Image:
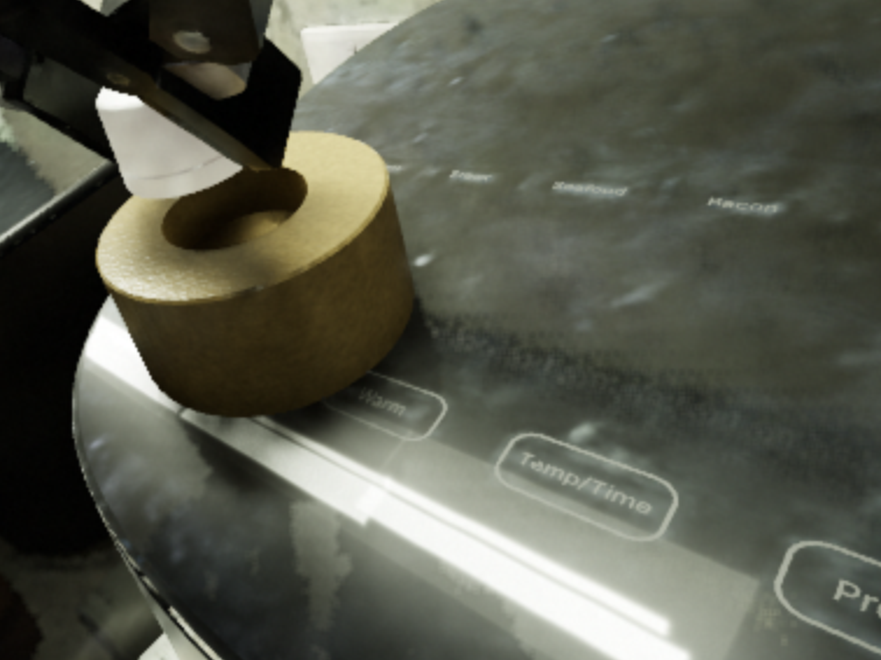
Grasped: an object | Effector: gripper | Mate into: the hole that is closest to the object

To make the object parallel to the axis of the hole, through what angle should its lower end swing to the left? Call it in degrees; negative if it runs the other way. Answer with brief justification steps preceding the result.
Lower end at (192, 162)
10 mm back along its center line: (177, 118)
If it were straight, that would be at (176, 119)
The difference has a component of 0.8 px to the right
At about 5.01 px/mm, that's 0.8 / 5.01 = 0.2 mm
Its back end leans asin(0.2 / 10) = 1° that way, so its lower end points to the left
=> -1

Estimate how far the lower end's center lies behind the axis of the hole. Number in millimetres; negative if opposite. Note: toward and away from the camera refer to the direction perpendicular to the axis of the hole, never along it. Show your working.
Lower end at (192, 162), hole at (232, 205)
Gap along the axis ≈ 9.5 mm
Pushed straight in, it lands at (207, 200)
Its miss has a component of 13.6 px away from the viewer
Scale that way ≈ 2.21 px/mm
Offset = 13.6 / 2.21 = 6.2 mm
=> 6.2

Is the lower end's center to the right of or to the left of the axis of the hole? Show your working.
Lower end at (192, 162), hole at (232, 205)
Gap along the axis ≈ 9.5 mm
Pushed straight in, it lands at (207, 200)
Its miss has a component of 21.8 px to the left
Scale that way ≈ 4.82 px/mm
Offset = 21.8 / 4.82 = 4.5 mm
=> Left

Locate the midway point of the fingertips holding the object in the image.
(208, 124)

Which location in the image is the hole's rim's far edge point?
(220, 175)

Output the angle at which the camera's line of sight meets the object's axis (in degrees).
67

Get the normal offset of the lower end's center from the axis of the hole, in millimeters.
7.7
